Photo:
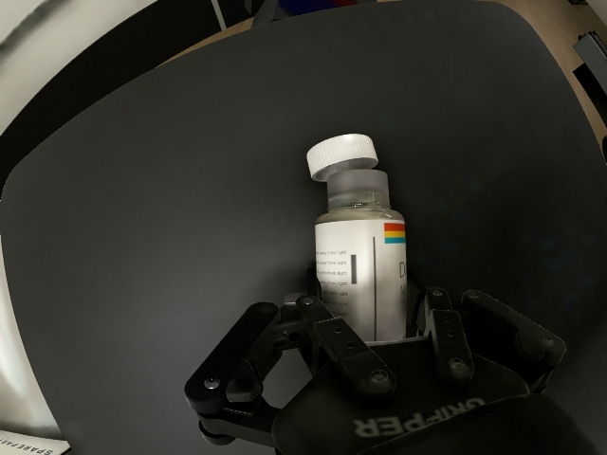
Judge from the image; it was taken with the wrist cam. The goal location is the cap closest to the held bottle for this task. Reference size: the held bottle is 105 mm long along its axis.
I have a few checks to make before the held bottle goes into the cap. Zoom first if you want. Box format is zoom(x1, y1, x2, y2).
zoom(270, 150, 530, 410)
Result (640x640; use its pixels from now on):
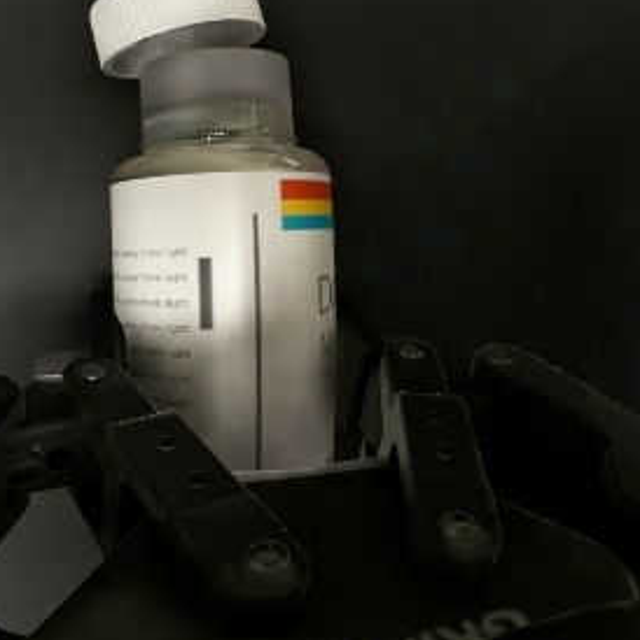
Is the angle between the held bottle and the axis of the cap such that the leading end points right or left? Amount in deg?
right, 11 degrees
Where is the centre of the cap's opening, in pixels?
(184, 51)
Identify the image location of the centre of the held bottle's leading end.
(213, 68)
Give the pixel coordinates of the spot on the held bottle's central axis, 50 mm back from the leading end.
(224, 284)
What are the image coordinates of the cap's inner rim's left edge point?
(112, 70)
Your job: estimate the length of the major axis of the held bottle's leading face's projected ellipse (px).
149 px
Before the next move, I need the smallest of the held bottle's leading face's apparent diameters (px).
36 px
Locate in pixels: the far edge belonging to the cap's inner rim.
(190, 67)
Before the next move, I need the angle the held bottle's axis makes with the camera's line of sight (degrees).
76 degrees
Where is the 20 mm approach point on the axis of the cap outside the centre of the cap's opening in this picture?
(205, 132)
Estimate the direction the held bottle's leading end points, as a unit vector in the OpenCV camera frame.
[-0.03, -1.00, 0.08]
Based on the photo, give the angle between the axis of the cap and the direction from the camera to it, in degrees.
75 degrees
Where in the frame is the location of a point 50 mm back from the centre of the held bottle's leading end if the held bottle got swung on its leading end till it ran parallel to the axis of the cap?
(264, 278)
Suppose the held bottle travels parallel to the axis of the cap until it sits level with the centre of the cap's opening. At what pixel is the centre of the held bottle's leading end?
(207, 45)
